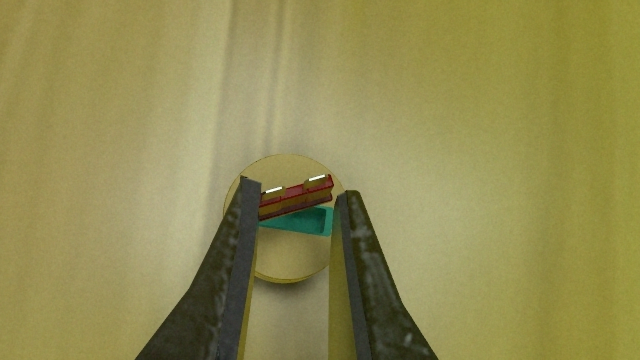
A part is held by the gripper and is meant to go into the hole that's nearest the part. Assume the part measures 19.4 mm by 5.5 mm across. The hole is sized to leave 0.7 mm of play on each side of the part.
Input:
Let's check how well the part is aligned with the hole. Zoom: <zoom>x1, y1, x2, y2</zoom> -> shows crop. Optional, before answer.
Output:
<zoom>190, 150, 320, 280</zoom>
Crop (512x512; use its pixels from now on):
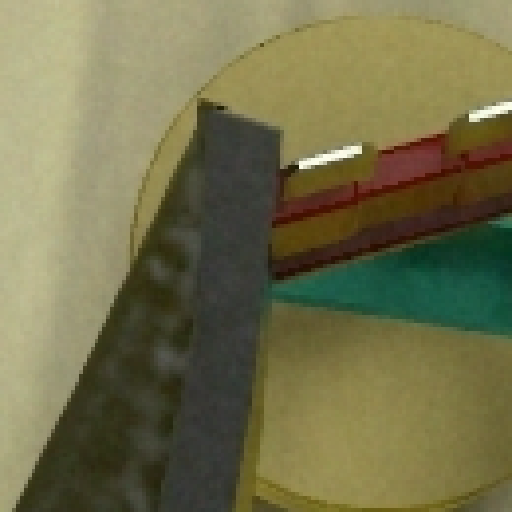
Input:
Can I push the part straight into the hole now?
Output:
No. Roll the part 25° clockwise, as seen from its top. Shift the part 0.5 mm to the right. Then push it straight in.
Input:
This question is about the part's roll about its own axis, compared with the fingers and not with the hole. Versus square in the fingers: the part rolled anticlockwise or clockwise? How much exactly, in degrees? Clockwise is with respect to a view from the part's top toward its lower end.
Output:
21° anticlockwise
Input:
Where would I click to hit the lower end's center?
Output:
(395, 204)
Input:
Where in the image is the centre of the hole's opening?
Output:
(383, 258)
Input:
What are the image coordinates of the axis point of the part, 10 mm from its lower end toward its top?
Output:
(405, 169)
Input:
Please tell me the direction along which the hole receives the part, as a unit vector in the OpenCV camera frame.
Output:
[-0.10, 0.20, 0.98]
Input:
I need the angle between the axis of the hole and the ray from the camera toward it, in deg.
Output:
9
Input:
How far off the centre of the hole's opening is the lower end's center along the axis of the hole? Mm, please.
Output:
Can't tell exactly from nearly end-on: about 19 to 37 mm. A side view would help.
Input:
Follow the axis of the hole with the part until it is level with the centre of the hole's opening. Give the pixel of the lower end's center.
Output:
(376, 257)
